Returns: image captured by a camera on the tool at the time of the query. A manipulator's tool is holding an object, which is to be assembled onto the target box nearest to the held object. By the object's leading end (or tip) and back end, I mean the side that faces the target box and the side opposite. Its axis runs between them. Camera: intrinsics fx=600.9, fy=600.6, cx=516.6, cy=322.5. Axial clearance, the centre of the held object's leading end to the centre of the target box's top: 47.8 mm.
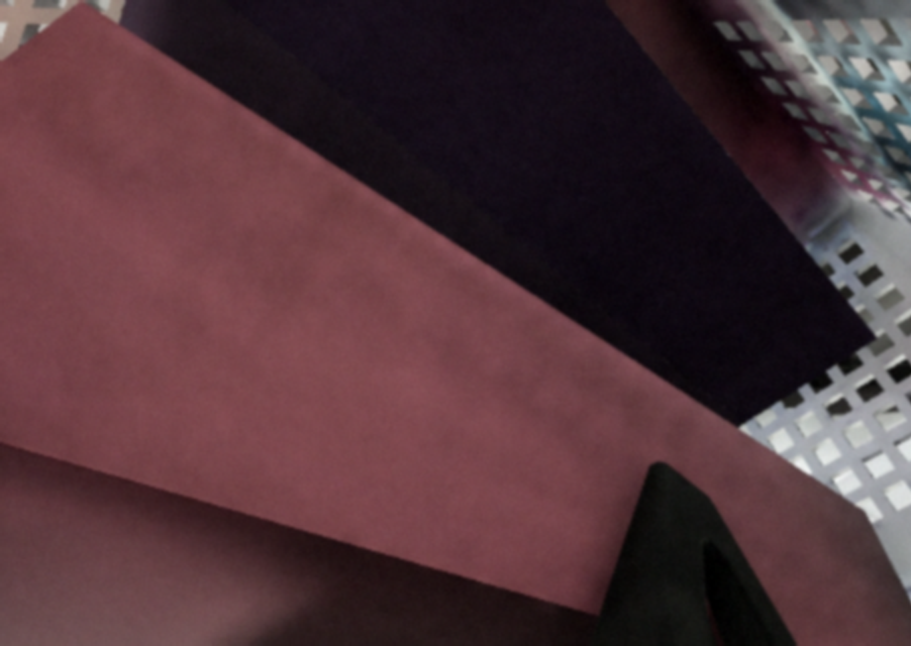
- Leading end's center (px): (561, 427)
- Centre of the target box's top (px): (476, 314)
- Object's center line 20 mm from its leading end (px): (573, 506)
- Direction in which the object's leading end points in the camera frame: [-0.07, -0.71, 0.70]
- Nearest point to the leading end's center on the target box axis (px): (479, 438)
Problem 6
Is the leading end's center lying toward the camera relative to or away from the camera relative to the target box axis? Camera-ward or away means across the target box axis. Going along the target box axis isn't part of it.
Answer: Toward
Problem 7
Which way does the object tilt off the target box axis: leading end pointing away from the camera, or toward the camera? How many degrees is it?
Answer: Toward, 6 deg
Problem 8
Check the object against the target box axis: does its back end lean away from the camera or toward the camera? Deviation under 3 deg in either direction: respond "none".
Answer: Away
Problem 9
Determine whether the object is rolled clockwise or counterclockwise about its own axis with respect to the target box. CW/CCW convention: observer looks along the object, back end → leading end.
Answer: Counterclockwise
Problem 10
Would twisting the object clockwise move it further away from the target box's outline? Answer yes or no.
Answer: No
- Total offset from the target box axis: 19.4 mm
